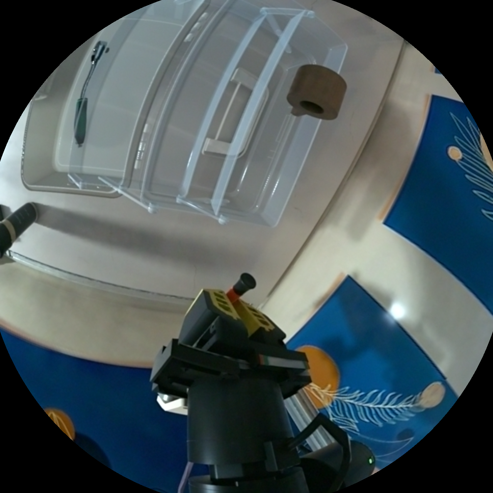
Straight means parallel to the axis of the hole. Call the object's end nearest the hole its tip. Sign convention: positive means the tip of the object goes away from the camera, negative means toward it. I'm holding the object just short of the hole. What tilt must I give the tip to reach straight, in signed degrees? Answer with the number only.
5
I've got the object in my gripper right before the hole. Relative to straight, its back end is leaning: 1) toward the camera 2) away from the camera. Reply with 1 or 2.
2
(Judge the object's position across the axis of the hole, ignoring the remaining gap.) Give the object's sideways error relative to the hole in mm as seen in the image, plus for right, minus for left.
+5.2 mm
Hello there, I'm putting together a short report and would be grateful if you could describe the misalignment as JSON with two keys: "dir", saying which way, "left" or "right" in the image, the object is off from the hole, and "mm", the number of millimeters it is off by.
{"dir": "right", "mm": 5.2}
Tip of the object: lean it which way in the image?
Left
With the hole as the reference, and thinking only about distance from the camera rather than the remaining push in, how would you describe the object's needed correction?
Further from the camera
